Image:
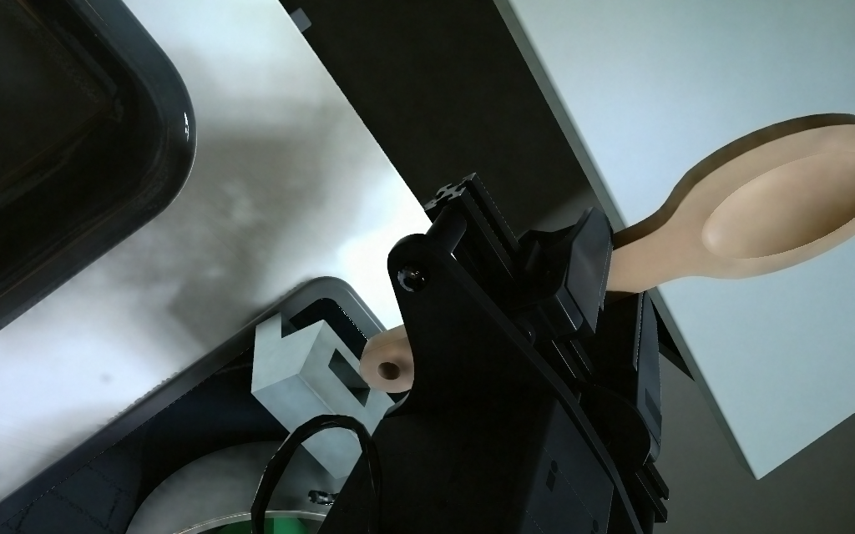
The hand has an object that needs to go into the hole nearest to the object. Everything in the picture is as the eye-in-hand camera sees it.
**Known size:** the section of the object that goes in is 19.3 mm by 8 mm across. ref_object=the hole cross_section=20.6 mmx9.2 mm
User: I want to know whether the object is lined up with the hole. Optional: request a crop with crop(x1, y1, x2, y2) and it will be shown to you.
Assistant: crop(290, 320, 430, 460)
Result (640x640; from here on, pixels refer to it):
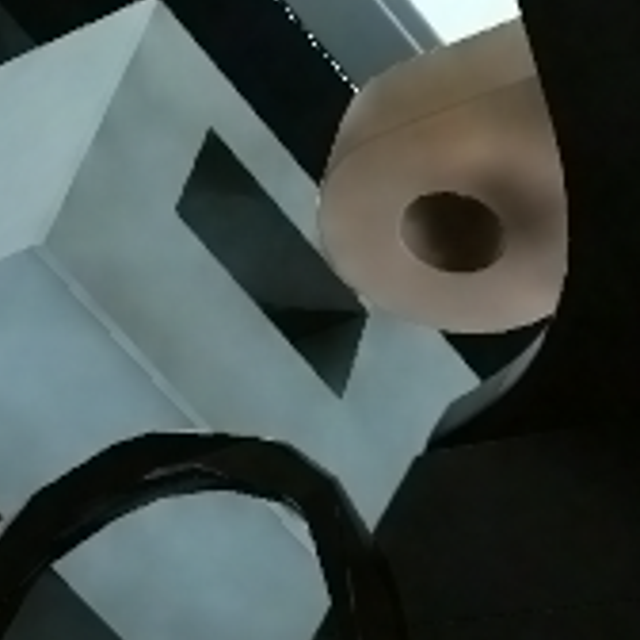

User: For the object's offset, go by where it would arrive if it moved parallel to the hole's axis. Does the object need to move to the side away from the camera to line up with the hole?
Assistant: Yes

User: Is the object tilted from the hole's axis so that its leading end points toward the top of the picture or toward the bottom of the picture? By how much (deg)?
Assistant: 1 degree down

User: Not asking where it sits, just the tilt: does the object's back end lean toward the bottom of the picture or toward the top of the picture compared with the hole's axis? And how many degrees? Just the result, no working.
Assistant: 1 degree up

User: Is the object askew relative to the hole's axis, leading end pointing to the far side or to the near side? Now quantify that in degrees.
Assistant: 0 degrees

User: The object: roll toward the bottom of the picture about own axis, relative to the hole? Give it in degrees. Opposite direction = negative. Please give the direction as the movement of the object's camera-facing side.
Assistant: 0
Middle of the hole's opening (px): (275, 263)
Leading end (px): (354, 240)
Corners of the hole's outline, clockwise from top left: (210, 125), (369, 312), (341, 402), (173, 211)
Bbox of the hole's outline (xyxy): [173, 125, 369, 402]
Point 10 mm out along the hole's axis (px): (383, 220)
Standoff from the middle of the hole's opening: 8.5 mm
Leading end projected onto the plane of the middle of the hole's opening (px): (262, 276)
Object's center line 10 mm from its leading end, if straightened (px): (467, 195)
